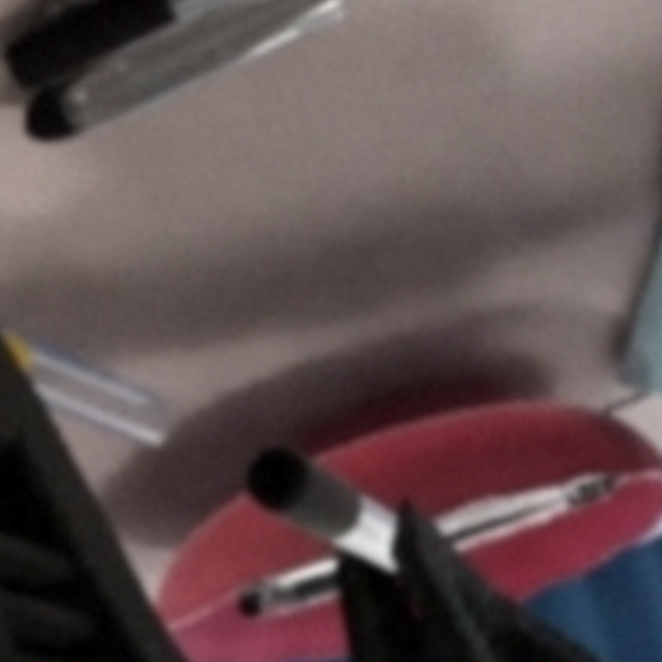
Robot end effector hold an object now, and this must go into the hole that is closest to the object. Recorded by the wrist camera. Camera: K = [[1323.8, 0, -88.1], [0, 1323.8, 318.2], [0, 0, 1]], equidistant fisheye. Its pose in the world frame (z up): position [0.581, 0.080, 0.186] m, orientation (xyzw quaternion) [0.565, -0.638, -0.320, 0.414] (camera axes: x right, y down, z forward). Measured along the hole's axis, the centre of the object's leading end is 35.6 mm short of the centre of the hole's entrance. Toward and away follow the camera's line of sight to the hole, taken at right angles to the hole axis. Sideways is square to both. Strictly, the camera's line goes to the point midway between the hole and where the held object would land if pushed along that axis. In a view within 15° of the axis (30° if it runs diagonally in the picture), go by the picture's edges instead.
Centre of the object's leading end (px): [153, 420]
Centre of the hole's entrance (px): [273, 476]
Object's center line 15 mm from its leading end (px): [90, 394]
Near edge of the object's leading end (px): [171, 431]
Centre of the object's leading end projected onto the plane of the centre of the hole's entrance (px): [267, 488]
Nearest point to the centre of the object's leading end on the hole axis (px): [160, 406]
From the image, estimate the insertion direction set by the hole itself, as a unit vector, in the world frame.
[-0.82, -0.57, 0.05]
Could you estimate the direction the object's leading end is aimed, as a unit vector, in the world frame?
[-0.81, -0.59, -0.03]
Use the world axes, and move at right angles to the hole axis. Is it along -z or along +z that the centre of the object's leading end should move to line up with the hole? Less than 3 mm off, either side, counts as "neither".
neither
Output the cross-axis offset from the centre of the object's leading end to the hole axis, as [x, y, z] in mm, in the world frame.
[0.7, -1.1, -1.3]
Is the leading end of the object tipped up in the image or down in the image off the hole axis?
Up
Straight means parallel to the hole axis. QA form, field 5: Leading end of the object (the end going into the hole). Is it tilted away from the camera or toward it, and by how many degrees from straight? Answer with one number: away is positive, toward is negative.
3°
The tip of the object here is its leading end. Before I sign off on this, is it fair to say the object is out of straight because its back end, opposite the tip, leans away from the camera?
No
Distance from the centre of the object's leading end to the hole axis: 1.9 mm
